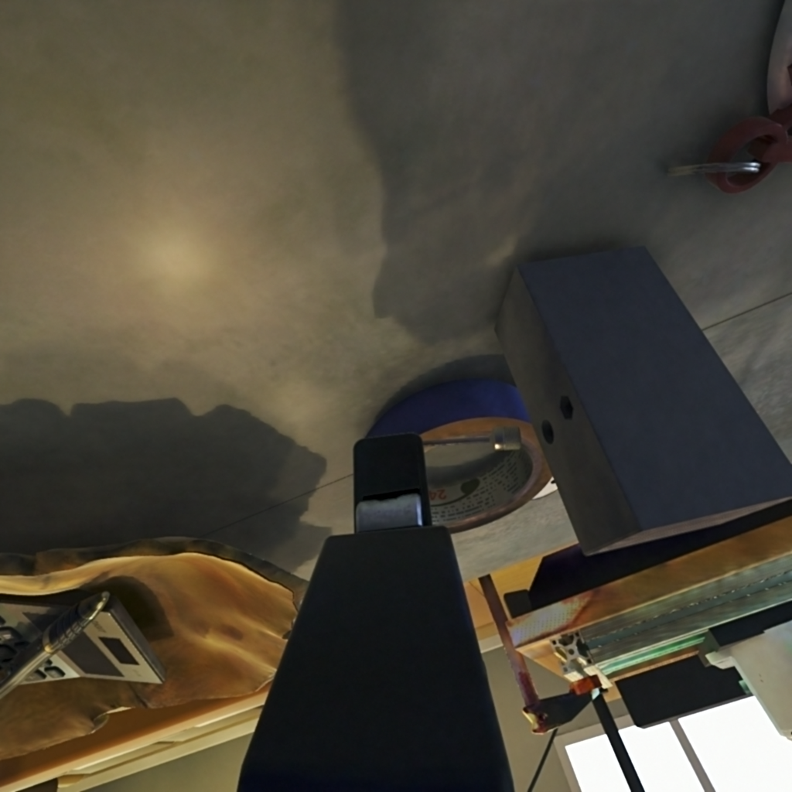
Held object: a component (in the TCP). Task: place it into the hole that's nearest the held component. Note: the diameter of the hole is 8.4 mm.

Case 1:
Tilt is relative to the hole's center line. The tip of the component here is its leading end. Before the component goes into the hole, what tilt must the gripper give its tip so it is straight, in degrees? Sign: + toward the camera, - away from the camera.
-11°
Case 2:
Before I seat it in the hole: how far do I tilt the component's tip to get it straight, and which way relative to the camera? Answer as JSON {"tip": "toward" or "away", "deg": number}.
{"tip": "away", "deg": 11}
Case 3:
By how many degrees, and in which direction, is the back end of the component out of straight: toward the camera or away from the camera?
11°, away from the camera
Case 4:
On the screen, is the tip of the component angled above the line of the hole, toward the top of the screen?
No
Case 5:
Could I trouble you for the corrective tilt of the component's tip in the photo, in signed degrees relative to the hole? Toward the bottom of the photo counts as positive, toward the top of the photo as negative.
-7°
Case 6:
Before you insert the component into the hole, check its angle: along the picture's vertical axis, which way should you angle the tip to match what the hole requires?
Up
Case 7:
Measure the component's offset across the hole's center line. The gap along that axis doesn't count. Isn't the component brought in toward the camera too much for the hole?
Yes
